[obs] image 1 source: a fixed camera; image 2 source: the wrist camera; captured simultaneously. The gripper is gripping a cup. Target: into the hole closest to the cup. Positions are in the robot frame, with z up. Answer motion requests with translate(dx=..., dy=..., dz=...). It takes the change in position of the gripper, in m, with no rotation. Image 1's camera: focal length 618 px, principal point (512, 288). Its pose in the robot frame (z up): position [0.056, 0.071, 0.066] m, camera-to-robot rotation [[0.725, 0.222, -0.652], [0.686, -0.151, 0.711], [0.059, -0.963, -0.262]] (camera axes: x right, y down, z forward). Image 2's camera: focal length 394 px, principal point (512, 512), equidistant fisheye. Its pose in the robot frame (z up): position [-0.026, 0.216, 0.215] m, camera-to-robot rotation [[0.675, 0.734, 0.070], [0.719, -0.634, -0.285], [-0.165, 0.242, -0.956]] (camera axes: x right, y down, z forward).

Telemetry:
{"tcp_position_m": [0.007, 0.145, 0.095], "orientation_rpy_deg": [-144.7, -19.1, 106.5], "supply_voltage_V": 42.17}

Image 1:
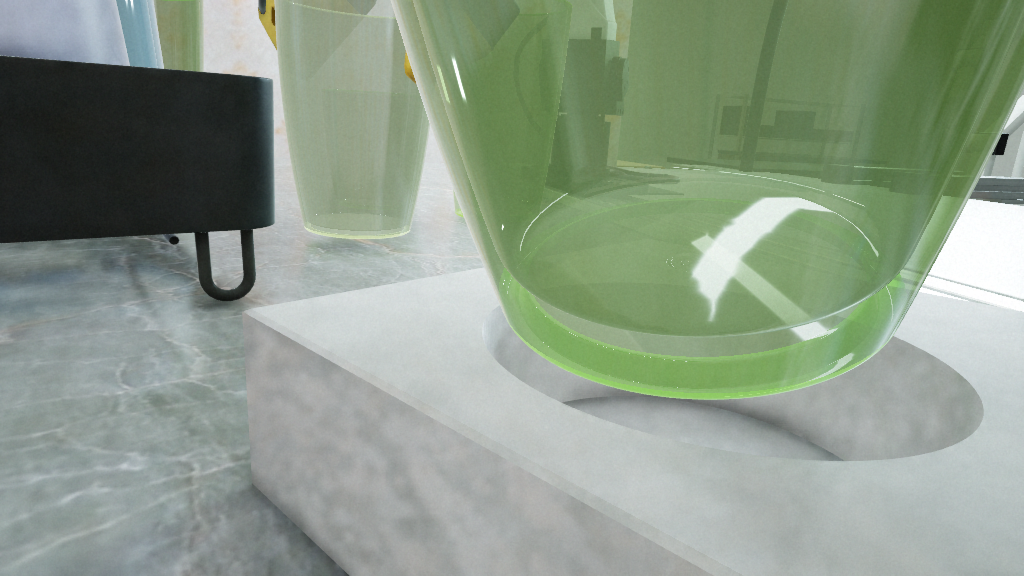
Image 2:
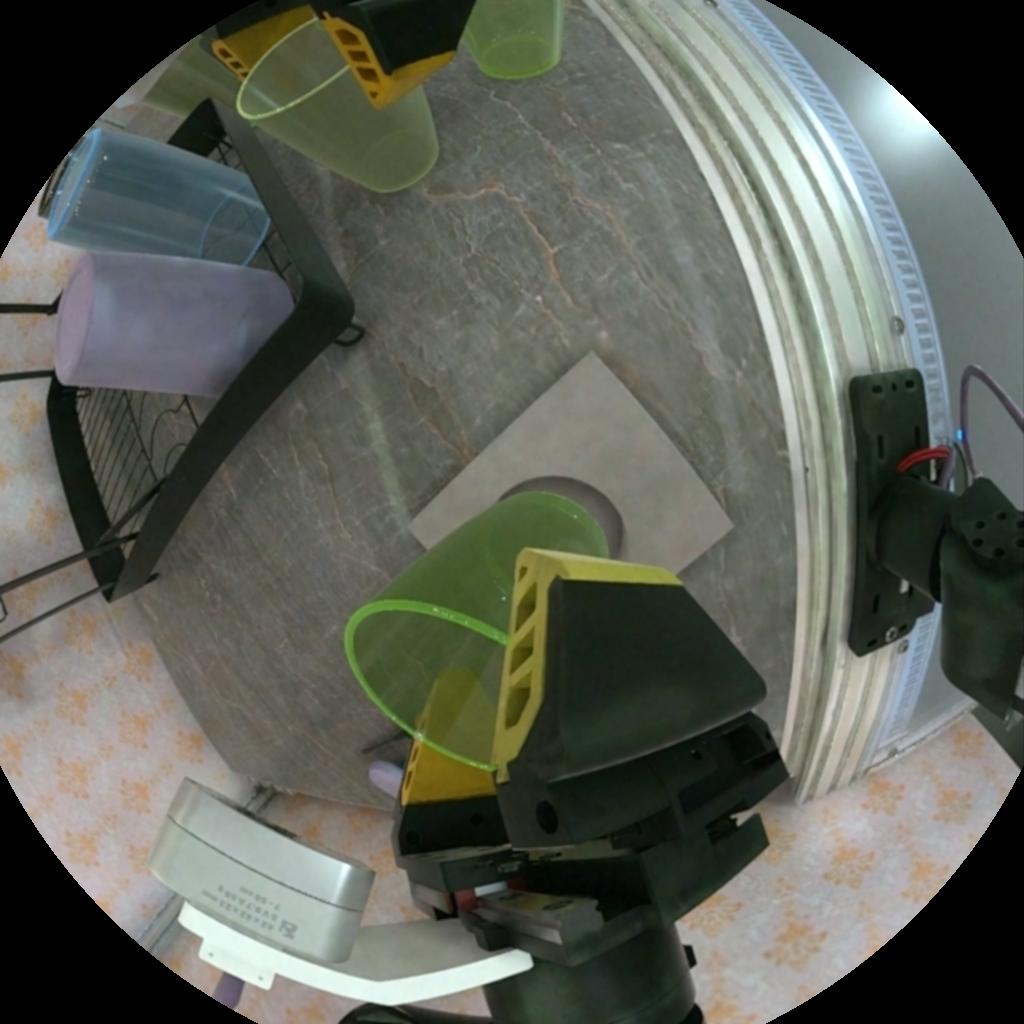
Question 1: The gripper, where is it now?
[0.007, 0.145, 0.095]
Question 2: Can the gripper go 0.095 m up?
translate(dx=0.000, dy=0.000, dz=0.095)
